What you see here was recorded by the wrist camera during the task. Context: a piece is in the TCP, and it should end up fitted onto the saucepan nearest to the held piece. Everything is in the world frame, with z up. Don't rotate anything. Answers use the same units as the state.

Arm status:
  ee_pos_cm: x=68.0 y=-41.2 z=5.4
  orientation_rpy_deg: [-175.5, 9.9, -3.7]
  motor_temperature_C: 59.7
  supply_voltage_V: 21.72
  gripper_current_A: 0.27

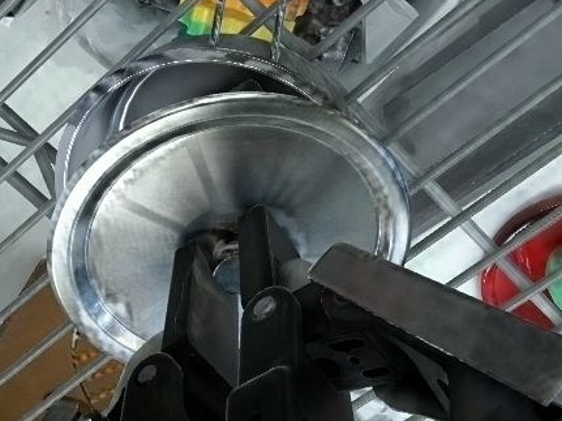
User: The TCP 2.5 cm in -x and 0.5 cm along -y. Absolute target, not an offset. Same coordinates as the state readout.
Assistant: x=65.5 y=-41.7 z=5.4

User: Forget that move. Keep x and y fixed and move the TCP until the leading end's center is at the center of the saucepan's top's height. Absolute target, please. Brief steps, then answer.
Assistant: Now at x=68.0 y=-41.2 z=5.4
Move by x=0.0 y=0.0 z=-1.9
x: 68.0 + 0.0 = 68.0
y: -41.2 + 0.0 = -41.2
z: 5.4 - 1.9 = 3.5
Answer: x=68.0 y=-41.2 z=3.5
